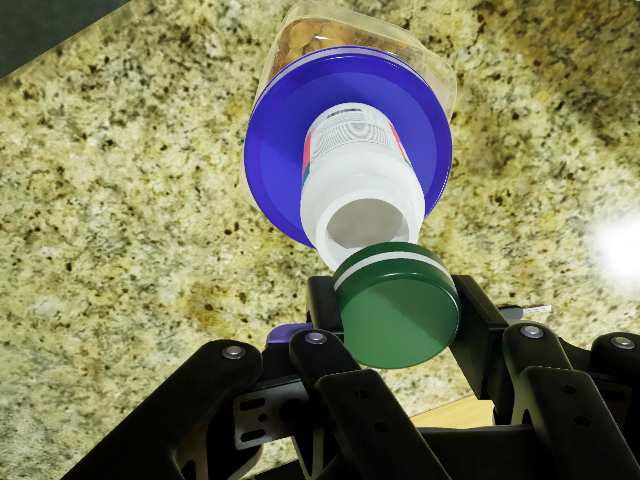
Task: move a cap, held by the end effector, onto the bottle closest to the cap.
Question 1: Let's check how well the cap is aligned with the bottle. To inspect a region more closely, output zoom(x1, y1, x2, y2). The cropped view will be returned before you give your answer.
zoom(260, 140, 540, 420)
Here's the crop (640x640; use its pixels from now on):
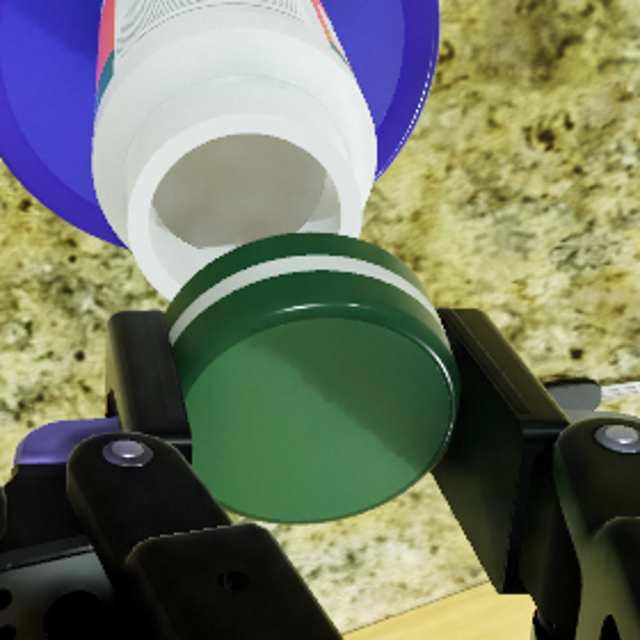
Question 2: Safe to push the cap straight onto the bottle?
No. Swing the cap's back end 7 deg towards the camera, pivoting on its leading end. Move the cap 4 mm left and 2 mm towards the camera. Then guide it straight on.
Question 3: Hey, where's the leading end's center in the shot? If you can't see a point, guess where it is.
(295, 348)
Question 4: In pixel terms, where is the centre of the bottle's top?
(244, 221)
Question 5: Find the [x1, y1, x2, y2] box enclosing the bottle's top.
[126, 112, 363, 322]
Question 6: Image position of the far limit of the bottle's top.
(264, 320)
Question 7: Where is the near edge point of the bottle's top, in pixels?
(222, 114)
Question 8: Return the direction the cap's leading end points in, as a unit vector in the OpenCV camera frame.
[-0.04, -0.56, 0.83]
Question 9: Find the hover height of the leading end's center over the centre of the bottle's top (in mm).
36 mm
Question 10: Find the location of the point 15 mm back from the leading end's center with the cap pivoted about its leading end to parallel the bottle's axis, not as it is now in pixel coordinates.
(310, 414)
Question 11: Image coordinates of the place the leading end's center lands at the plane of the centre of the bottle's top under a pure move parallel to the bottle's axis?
(269, 225)
